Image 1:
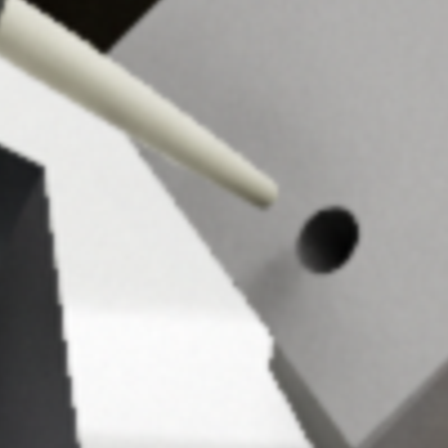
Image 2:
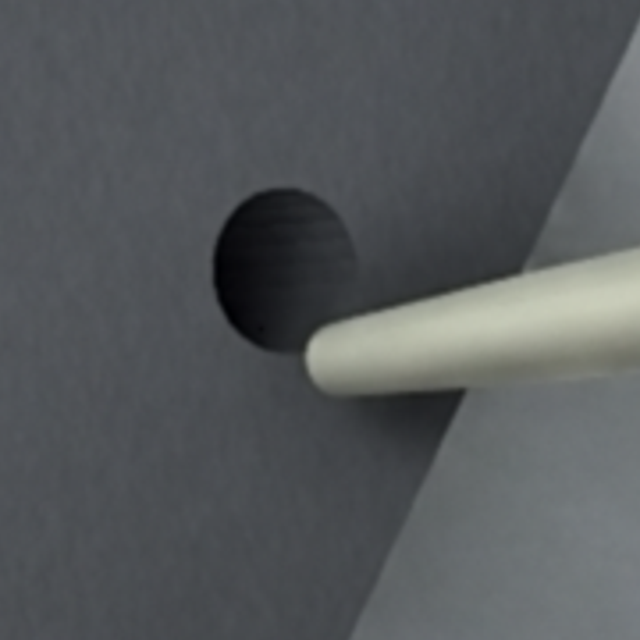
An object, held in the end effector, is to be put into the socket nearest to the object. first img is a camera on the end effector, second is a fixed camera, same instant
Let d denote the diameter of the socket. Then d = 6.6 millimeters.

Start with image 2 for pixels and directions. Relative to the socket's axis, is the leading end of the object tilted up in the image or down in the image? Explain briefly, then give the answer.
Leading end at (329, 362)
10 mm back along its center line: (481, 334)
If it were straight, that would be at (461, 354)
The difference has a component of 18.3 px up in the image
At about 26.53 px/mm, that's 18.3 / 26.53 = 0.7 mm
Its rear end leans asin(0.7 / 10) = 4° that way, so its leading end points down in the image
Final answer: Down

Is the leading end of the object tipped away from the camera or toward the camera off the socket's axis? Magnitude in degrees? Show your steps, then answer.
Leading end at (329, 362)
10 mm back along its center line: (481, 334)
If it were straight, that would be at (461, 354)
The difference has a component of 21.7 px away from the camera
At about 22.76 px/mm, that's 21.7 / 22.76 = 1.0 mm
Its rear end leans asin(1.0 / 10) = 6° that way, so its leading end points toward the camera
Final answer: Toward, 6°

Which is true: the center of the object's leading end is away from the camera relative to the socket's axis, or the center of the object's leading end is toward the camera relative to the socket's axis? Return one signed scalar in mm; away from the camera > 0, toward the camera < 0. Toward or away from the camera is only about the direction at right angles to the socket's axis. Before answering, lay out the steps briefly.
Image 2: leading end at (329, 362), socket at (285, 270)
Image 1: leading end at (267, 196), socket at (327, 240)
Let g be the gap along the axis, d the offset away from image 2's camera, and s the offset downward in image 2
s ≈ 3.7 mm
In image 2 it looks 1.4 mm out along the axis: 0.49 g + 0.87 d - 0.01 s = 1.4
In image 1 it looks 6.3 mm out along the axis: 0.69 g - 0.29 d + 0.66 s = 6.3
Solving: g = 5.1 mm, d = -1.2 mm
Final answer: -1.2

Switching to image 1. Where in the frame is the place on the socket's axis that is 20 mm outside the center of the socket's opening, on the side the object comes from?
(195, 133)

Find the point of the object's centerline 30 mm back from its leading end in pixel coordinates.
(70, 64)

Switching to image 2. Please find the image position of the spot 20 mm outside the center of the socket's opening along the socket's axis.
(550, 248)

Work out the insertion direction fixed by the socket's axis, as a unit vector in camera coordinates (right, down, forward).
[-0.52, 0.05, 0.85]

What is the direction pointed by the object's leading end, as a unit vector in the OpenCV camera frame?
[-0.59, 0.13, 0.80]

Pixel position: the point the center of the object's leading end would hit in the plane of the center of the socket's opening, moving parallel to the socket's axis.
(265, 366)

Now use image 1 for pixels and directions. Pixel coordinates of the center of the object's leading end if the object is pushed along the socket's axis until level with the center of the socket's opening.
(299, 222)

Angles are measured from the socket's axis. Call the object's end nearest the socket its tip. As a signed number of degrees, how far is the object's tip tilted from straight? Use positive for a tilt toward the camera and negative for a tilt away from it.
-6°

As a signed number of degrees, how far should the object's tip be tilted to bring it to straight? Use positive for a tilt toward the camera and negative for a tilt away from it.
+6°
